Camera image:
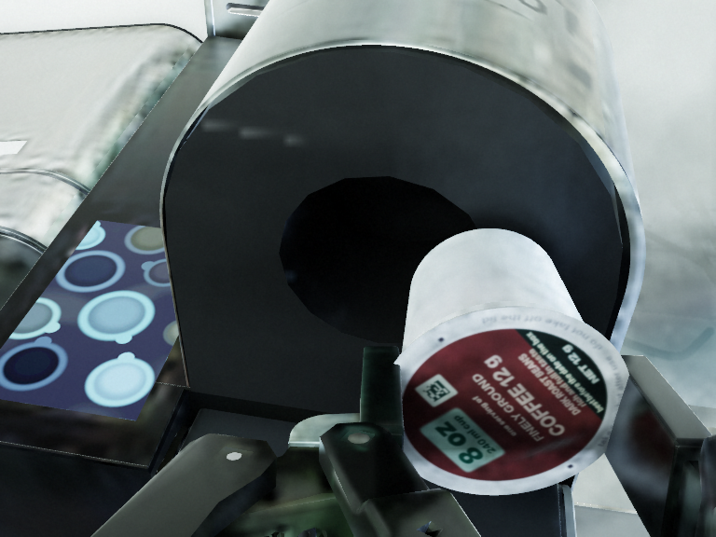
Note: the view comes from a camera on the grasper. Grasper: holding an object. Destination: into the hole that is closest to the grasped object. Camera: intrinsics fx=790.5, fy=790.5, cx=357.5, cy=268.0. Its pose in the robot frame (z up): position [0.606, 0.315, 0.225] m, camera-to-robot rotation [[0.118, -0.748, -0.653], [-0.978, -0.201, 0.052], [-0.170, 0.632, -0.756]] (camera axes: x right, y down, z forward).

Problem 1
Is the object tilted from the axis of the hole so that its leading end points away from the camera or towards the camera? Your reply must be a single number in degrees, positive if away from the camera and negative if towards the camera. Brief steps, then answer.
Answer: Leading end at (482,287)
30 mm back along its center line: (495,363)
If it were straight, that would be at (475,375)
The difference has a component of 13.2 px towards the camera
At about 3.16 px/mm, that's 13.2 / 3.16 = 4.2 mm
Its tail end leans asin(4.2 / 30) = 8° that way, so its leading end points away from the camera
Answer: +8

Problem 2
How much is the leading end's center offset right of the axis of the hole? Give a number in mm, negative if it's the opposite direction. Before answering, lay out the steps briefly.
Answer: Leading end at (482,287), hole at (383,265)
Gap along the axis ≈ 5.6 mm
Pushed straight in, it lands at (483,272)
Its miss has a component of 99.7 px right
Scale that way ≈ 3.89 px/mm
Offset = 99.7 / 3.89 = 25.6 mm
Answer: +25.6

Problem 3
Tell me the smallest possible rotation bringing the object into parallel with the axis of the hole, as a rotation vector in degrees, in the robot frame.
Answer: [-6, -8, 0]

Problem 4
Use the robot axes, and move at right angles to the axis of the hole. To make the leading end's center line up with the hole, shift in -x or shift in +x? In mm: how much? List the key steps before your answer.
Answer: Move right ≈ -25.6 mm, along [0.06, -1.00, 0.00]
Move away from the camera ≈ 2.8 mm, along [-1.00, -0.06, 0.00]
x: -25.6 × 0.06 + 2.8 × -1.0 = -4.3 mm
Answer: -x, 4.3 mm

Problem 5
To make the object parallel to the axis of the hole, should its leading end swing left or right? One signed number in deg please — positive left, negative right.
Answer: -7

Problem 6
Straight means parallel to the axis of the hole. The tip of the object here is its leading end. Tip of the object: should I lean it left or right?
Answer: Right.

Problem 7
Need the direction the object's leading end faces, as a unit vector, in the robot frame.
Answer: [-0.15, 0.11, -0.98]

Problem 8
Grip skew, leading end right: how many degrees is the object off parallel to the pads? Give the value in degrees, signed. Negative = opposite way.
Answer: +1

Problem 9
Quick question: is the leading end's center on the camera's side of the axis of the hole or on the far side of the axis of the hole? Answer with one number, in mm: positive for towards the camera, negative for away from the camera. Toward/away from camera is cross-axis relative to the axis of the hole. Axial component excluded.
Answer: +2.8

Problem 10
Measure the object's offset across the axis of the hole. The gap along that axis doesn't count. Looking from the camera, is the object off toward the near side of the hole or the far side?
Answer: Near side

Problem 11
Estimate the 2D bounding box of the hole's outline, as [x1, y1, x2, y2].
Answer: [280, 176, 491, 342]

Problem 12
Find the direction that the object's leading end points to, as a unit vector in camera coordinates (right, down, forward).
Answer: [0.04, -0.53, 0.84]

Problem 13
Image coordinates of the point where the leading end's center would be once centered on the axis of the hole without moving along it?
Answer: (380,279)
